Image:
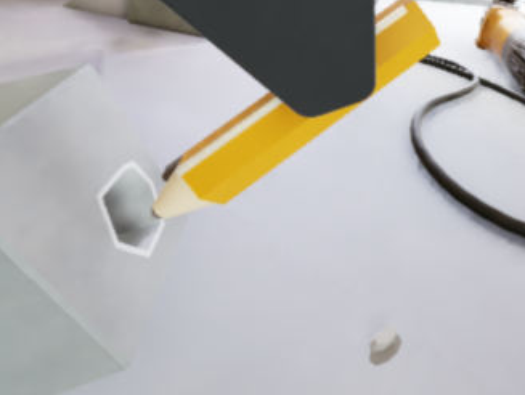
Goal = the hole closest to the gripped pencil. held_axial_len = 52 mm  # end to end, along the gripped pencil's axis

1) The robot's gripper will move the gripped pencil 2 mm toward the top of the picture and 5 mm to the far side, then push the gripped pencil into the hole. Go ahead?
Not yet. Swing the gripped pencil's back end 21 degrees toward the bottom of the picture and 7 degrees to the far side, pivoting on its leading end. Then make that move, and guide it straight in.
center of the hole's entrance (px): (134, 208)
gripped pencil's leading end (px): (147, 220)
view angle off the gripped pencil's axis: 57 degrees
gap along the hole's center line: 4 mm
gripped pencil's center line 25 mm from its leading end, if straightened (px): (314, 170)
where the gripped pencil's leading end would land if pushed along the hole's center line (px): (119, 228)
